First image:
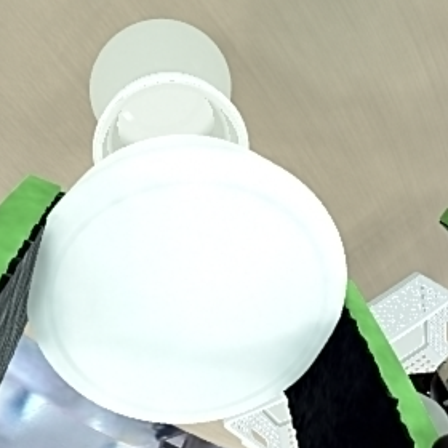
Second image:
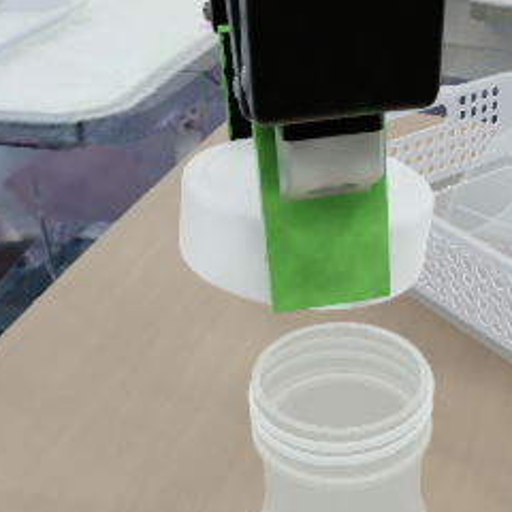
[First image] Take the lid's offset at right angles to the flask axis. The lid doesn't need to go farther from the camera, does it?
No, it doesn't.
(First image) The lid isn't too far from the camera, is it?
Yes, it is.
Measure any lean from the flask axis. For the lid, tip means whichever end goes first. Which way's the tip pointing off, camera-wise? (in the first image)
Away from the camera.
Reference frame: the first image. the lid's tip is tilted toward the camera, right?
no
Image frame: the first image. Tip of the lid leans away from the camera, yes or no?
Yes
